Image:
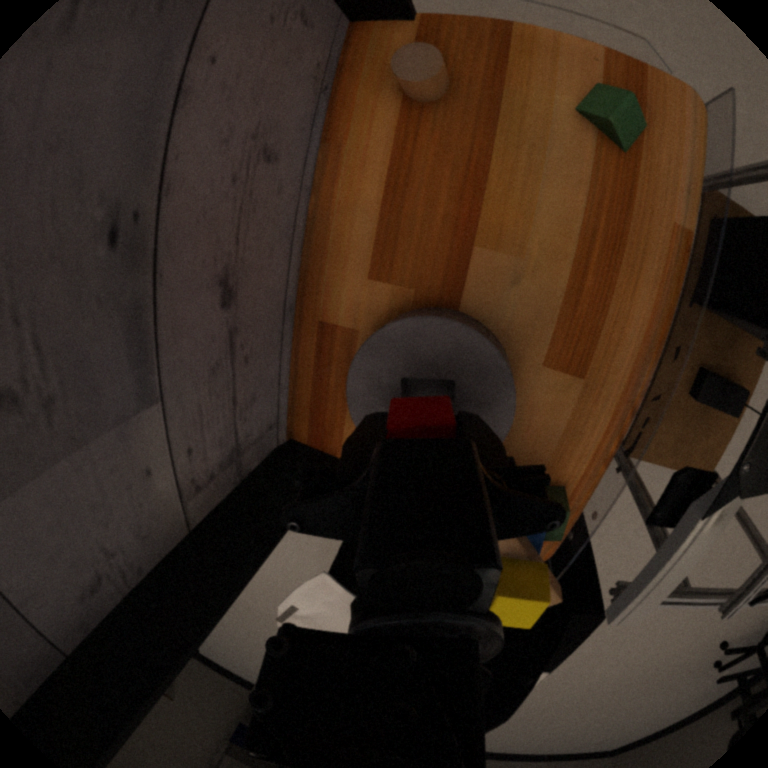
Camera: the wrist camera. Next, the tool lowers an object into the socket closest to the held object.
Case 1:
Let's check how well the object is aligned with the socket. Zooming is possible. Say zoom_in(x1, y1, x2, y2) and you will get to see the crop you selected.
zoom_in(370, 340, 500, 470)
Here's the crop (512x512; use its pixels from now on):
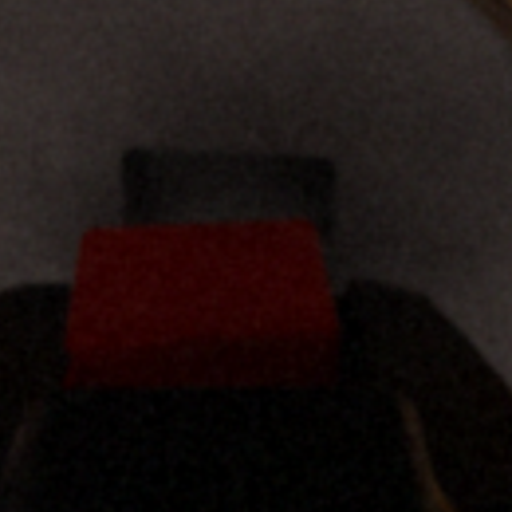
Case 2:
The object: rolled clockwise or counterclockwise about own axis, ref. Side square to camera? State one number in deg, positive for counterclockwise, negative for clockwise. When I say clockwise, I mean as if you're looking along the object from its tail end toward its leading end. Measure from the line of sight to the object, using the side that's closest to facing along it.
1.8
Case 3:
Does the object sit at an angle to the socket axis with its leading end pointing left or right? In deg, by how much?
Left, 10.9°
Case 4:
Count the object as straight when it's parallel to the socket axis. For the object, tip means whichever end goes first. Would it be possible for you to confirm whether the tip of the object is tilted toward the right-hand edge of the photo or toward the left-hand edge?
It is tilted toward the left-hand edge.
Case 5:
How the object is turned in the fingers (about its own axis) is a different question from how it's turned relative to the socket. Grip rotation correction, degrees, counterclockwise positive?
-2.6°
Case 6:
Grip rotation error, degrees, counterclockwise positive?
+2.6°
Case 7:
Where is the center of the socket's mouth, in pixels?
(228,249)
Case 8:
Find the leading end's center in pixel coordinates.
(202,320)
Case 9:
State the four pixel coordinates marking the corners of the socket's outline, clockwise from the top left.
(121,146), (336,157), (330,348), (128,333)
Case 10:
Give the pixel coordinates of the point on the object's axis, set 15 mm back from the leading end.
(203,381)
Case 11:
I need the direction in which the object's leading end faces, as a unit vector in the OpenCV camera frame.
[0.09, -0.40, 0.91]
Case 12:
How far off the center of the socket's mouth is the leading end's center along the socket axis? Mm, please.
21.8 mm
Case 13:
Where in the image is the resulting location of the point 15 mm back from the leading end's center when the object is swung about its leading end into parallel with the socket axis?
(180,376)
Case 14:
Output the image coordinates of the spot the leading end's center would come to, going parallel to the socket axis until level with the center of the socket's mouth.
(229,251)
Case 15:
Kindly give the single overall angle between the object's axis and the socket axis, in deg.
11.0°
